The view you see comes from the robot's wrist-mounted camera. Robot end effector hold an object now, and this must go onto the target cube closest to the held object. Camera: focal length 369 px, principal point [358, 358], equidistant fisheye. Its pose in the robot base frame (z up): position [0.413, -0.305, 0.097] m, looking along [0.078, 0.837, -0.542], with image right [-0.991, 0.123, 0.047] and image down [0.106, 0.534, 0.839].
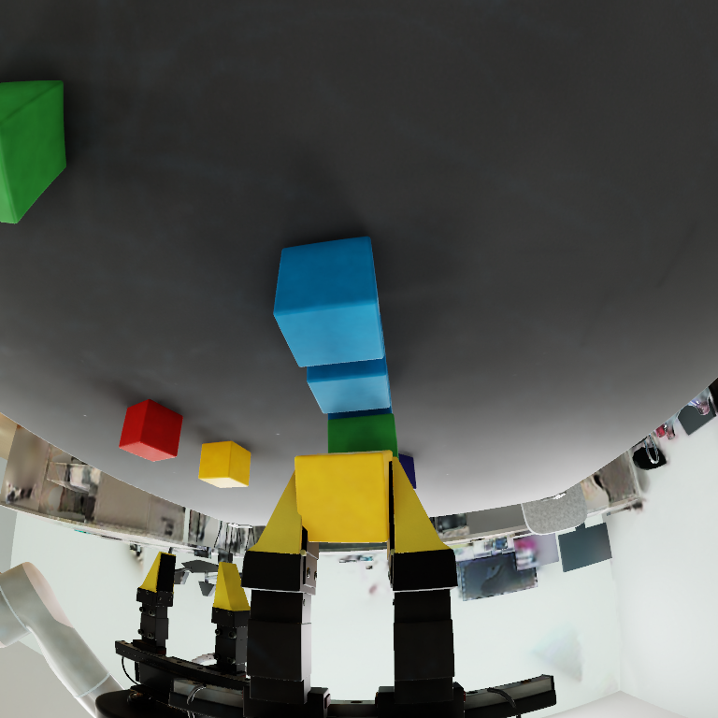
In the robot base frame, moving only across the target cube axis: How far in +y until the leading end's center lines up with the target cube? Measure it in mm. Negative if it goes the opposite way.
3.4
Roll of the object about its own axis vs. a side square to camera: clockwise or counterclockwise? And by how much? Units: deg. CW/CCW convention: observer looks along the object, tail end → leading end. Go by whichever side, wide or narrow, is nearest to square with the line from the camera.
13° counterclockwise
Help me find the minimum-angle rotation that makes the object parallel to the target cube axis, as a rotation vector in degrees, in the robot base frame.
[19, -2, 0]
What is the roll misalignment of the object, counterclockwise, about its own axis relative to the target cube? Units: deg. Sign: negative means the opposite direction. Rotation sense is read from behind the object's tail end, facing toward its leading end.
5
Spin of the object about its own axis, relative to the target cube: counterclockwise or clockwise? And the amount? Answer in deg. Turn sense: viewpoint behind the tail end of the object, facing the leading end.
5° counterclockwise
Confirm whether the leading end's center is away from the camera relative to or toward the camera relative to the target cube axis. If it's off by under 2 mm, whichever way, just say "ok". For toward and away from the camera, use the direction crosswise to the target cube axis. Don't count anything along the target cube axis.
toward
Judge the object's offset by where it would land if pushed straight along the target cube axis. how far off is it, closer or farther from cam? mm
closer, 3.1 mm
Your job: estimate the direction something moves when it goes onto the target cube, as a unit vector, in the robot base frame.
[0.00, 0.00, -1.00]
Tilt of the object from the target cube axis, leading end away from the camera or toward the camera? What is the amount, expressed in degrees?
20° toward
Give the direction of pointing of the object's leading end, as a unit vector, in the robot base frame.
[-0.03, -0.33, -0.94]
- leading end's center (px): [346, 453]
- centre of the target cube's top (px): [351, 396]
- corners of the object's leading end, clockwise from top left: [293, 455], [319, 453], [392, 449], [382, 452]
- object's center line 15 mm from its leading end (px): [349, 493]
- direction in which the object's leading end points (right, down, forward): [-0.06, -0.97, 0.23]
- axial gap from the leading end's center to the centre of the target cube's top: 24.8 mm
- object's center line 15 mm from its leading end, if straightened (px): [348, 493]
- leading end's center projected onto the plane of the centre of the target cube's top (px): [344, 392]
